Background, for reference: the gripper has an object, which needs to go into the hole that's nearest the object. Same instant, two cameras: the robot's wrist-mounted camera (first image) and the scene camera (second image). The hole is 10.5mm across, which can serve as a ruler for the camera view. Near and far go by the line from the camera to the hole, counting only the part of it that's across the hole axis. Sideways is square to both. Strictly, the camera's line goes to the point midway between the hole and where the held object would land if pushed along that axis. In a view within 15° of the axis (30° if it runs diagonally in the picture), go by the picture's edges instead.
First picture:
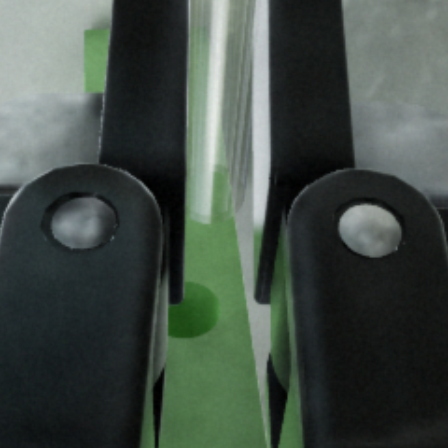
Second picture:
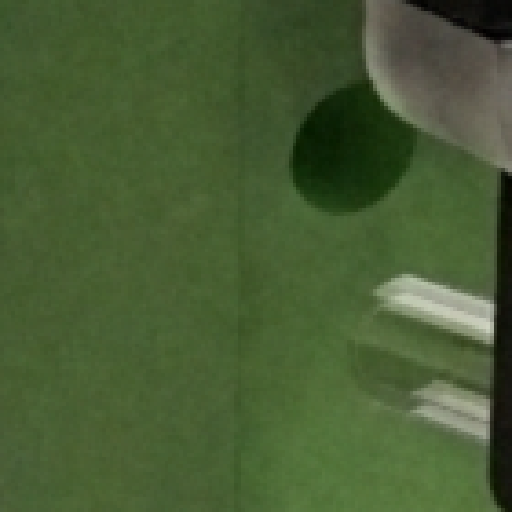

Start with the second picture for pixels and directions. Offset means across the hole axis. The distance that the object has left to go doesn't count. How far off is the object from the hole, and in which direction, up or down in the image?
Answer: 8.1 mm down
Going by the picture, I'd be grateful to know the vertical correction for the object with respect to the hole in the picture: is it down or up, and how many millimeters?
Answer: Up, 8.1 mm
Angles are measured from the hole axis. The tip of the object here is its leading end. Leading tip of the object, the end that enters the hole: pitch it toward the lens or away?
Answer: Toward the lens
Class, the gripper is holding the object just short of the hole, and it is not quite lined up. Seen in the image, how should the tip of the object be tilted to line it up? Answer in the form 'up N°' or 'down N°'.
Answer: up 11°
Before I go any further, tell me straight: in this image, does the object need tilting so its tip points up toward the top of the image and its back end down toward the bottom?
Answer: Yes
